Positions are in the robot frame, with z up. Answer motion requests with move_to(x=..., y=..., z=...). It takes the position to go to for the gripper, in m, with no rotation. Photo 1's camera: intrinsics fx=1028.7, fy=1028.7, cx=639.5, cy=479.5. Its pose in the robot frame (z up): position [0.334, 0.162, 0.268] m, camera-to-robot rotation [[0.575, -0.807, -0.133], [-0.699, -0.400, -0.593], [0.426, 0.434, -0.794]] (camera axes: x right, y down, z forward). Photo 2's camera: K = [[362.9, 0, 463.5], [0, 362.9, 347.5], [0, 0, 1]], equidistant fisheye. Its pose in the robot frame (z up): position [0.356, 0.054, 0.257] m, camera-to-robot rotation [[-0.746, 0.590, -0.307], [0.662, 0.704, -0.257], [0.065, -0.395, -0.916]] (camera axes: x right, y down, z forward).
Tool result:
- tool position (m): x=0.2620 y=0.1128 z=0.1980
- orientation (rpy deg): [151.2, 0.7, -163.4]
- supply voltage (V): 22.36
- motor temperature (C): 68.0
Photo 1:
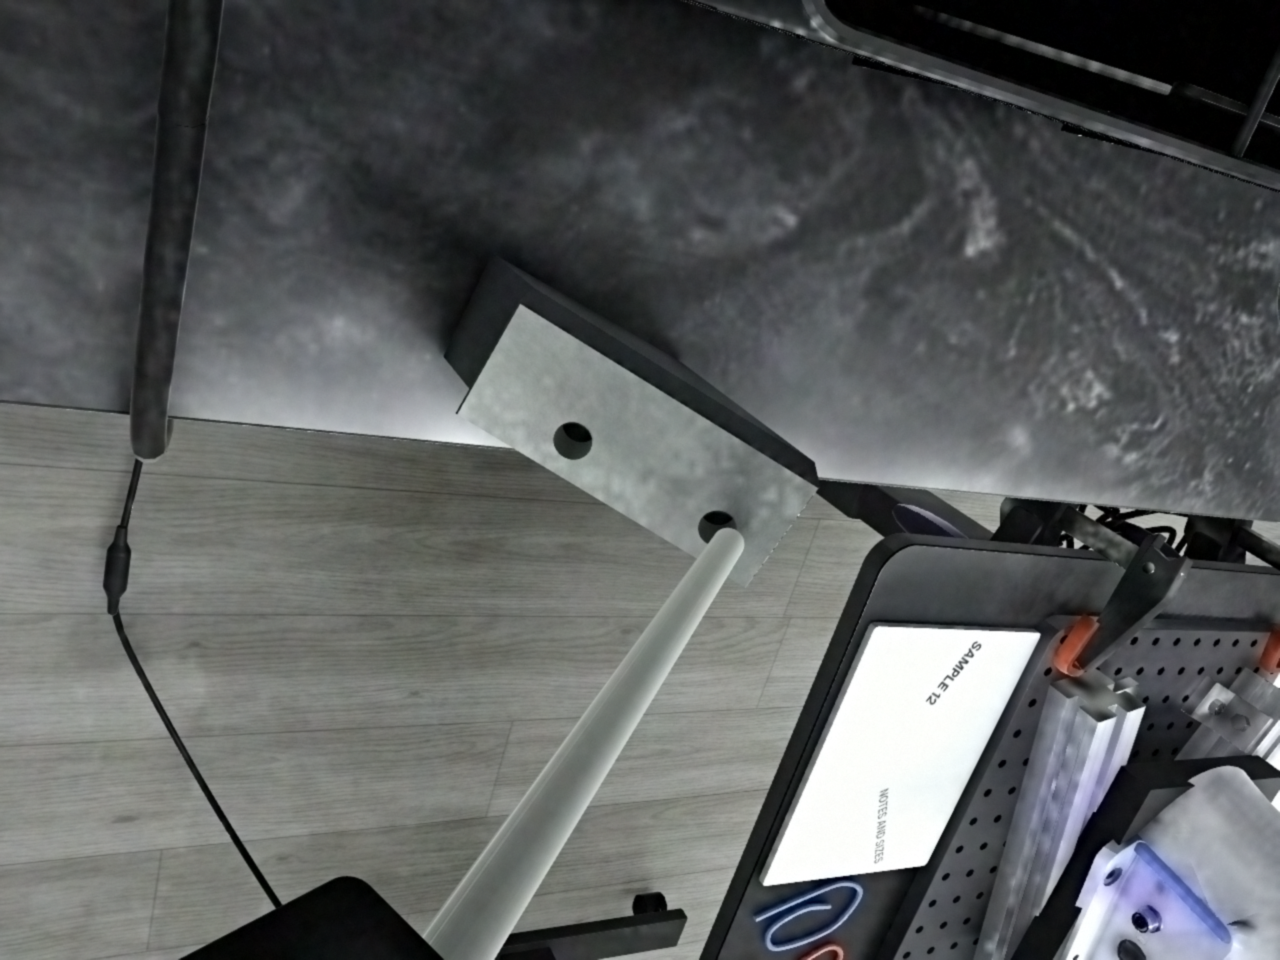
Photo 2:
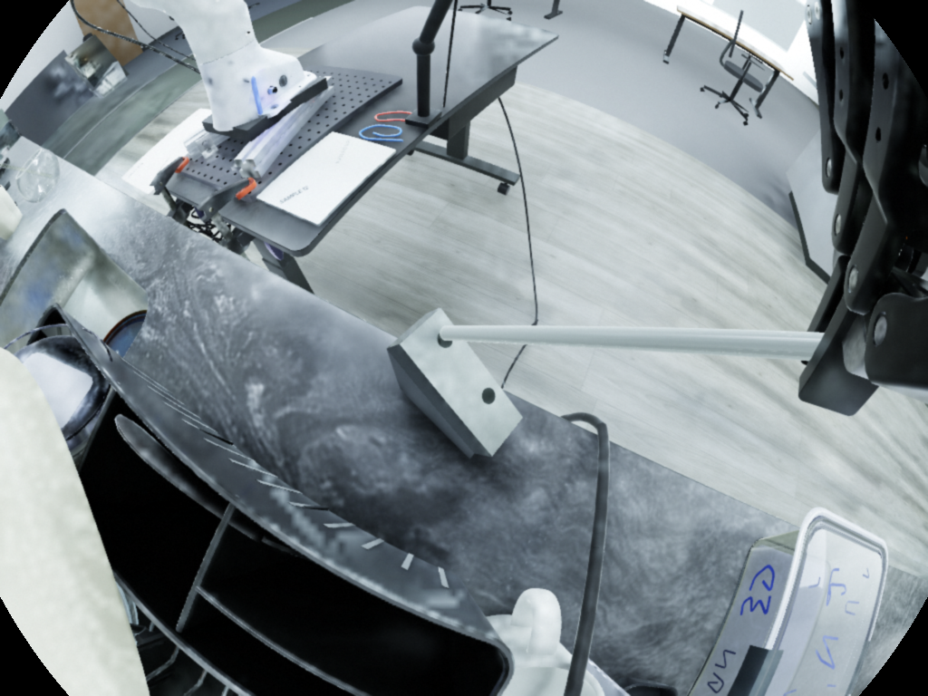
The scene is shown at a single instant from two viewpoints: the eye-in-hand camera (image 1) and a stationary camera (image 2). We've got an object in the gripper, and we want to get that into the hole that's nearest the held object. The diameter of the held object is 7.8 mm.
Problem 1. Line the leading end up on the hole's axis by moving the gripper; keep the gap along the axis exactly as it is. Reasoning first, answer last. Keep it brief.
Now at x=0.2620 y=0.1128 z=0.1980
Move by x=-0.0001 y=0.0029 z=-0.0016
x: 0.2620 - 0.0001 = 0.2619
y: 0.1128 + 0.0029 = 0.1157
z: 0.1980 - 0.0016 = 0.1964
=> move_to(x=0.2619, y=0.1157, z=0.1964)
